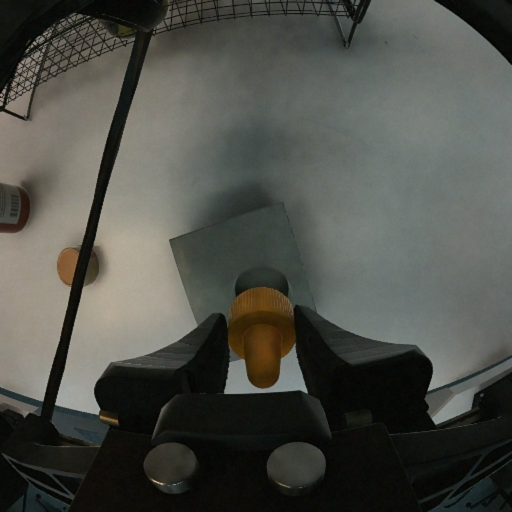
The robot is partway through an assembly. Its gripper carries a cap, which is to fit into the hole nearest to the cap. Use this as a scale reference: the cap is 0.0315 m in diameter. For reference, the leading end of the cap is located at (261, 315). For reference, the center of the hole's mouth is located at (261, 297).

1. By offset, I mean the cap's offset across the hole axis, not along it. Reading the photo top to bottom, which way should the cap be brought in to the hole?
Toward the top
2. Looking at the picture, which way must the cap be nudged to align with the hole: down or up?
Up
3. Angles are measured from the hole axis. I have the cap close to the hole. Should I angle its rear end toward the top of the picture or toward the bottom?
Top
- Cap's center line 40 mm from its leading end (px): (263, 371)
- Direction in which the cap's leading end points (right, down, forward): [0.00, -0.32, 0.95]
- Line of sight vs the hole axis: 11°
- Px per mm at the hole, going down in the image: 1.7
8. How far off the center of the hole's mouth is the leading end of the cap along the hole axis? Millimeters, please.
Hard to tell when looking along the axis: about 15 to 32 mm. A side view would settle it.
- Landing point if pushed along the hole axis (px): (261, 303)
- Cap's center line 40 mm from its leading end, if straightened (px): (260, 345)
